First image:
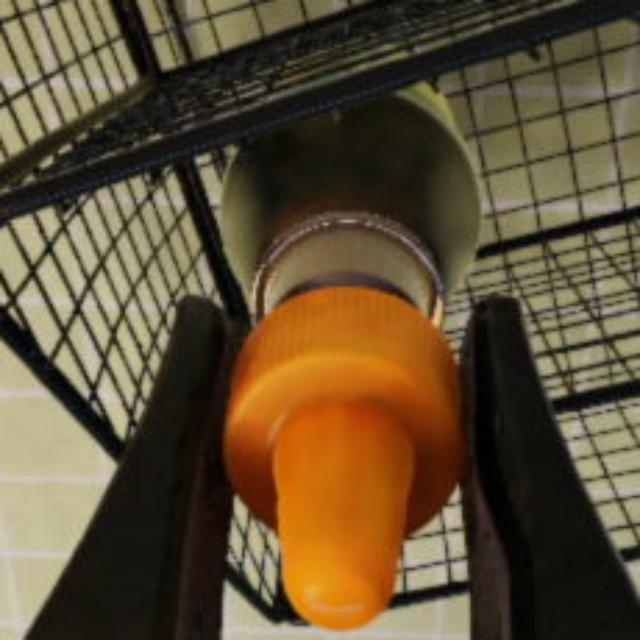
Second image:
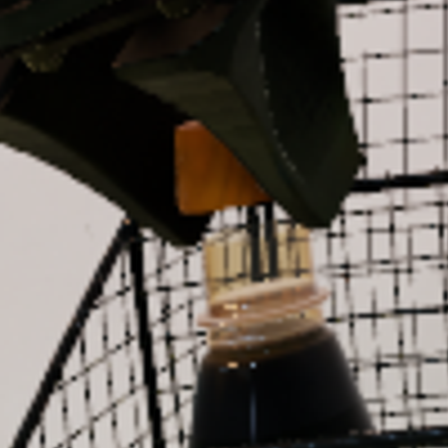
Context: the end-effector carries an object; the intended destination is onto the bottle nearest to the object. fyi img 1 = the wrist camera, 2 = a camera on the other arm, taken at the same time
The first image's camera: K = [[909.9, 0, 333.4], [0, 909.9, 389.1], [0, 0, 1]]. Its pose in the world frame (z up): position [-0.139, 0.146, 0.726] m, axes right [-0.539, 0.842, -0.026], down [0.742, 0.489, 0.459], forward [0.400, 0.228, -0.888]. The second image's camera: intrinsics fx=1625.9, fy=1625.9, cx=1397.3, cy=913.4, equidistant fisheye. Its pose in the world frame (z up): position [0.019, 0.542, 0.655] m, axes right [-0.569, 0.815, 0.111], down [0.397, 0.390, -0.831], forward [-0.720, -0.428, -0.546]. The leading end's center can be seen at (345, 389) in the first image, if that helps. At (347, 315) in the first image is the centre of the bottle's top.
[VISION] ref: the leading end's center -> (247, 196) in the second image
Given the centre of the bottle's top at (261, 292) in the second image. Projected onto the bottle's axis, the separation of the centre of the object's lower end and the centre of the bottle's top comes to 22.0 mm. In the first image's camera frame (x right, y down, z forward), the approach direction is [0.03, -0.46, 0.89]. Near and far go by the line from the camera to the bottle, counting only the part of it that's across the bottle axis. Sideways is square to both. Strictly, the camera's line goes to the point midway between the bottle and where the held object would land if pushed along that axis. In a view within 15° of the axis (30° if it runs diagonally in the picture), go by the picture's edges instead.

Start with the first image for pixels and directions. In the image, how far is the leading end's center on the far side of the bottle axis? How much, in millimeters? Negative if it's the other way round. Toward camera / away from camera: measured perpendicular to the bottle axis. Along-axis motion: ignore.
2

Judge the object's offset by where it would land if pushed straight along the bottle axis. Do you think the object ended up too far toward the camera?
No

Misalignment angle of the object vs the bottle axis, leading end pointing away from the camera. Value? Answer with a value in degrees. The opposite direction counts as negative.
-1
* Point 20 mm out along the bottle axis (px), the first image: (345, 370)
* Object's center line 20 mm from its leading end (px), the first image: (343, 467)
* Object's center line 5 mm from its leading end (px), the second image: (245, 173)
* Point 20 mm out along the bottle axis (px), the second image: (253, 203)
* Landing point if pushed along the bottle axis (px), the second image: (256, 294)
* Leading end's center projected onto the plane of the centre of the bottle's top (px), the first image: (347, 326)
